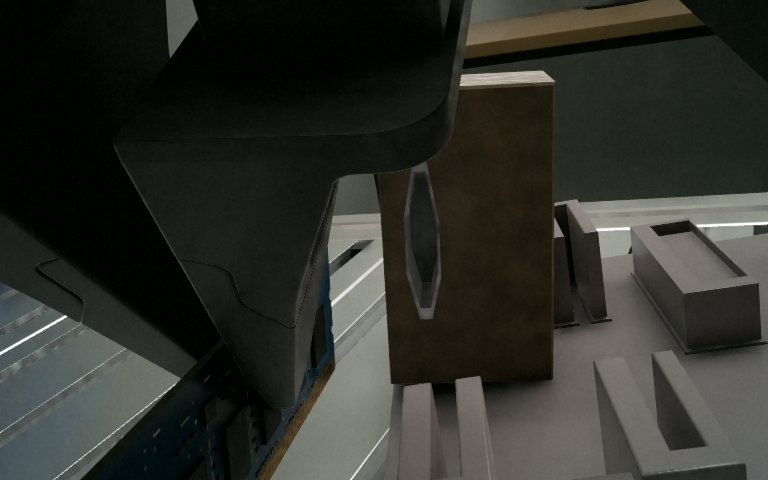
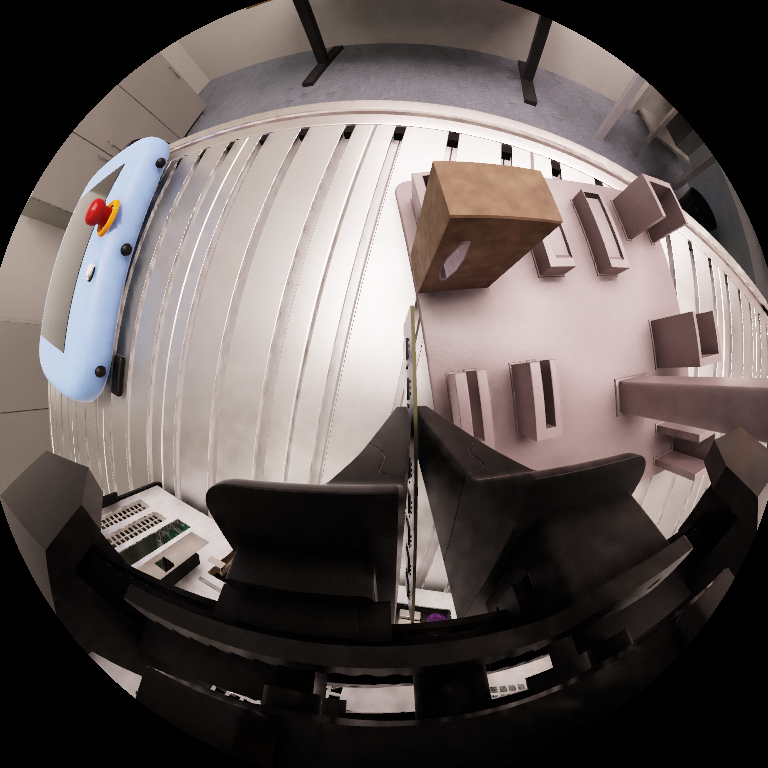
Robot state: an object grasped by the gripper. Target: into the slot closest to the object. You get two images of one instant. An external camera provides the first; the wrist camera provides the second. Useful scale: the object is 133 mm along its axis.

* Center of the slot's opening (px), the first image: [422, 241]
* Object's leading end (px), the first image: [328, 304]
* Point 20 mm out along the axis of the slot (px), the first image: [420, 270]
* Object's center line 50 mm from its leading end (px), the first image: [249, 411]
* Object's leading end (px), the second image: [407, 316]
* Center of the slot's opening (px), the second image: [452, 263]
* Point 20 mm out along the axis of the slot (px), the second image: [462, 311]
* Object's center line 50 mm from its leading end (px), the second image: [411, 443]
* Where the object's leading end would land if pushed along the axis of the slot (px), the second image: [400, 275]
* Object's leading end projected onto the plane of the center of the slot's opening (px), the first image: [338, 275]

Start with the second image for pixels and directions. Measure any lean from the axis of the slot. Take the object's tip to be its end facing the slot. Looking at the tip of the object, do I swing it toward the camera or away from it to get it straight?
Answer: Toward

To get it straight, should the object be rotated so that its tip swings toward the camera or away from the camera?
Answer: Toward the camera

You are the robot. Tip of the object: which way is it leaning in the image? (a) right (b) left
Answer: a

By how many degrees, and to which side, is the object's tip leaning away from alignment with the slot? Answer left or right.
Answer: 6 degrees, right

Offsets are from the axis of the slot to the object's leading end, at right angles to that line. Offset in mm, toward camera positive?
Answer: -3 mm

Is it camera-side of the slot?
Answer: No.

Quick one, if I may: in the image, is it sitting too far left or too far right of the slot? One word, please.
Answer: left

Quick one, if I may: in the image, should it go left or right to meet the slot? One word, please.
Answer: right
